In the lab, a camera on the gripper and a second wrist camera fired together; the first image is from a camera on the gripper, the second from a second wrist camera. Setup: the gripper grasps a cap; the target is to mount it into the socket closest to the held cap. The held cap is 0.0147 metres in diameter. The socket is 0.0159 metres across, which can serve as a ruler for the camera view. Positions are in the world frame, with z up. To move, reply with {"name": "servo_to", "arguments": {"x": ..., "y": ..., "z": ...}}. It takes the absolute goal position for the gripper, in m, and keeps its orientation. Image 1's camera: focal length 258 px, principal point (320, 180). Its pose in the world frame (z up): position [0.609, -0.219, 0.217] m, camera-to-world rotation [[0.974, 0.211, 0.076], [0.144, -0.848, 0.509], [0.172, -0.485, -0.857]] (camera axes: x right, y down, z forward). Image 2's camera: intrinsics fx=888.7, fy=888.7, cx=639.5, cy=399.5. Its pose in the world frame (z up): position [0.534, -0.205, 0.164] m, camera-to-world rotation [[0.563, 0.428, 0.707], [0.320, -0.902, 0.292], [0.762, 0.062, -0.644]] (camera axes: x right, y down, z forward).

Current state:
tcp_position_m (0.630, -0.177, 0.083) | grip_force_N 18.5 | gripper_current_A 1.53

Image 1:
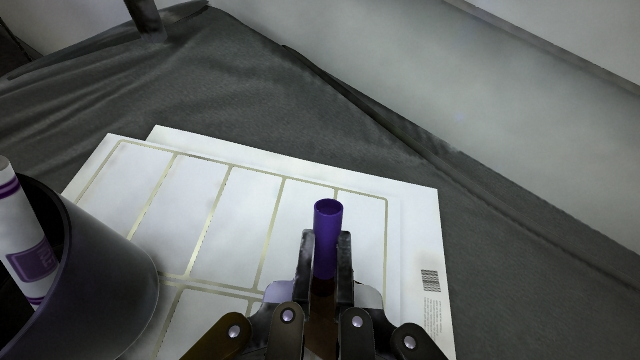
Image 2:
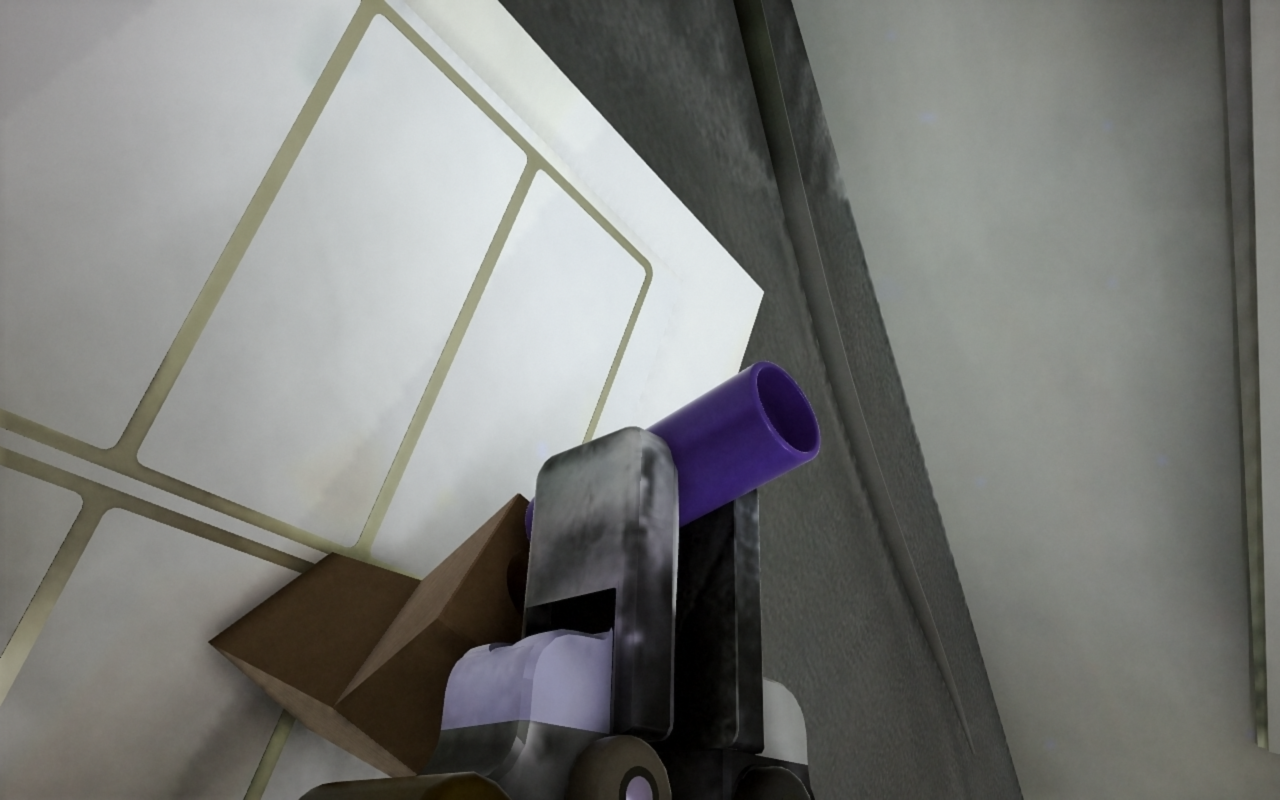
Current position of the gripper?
(0.630, -0.177, 0.083)
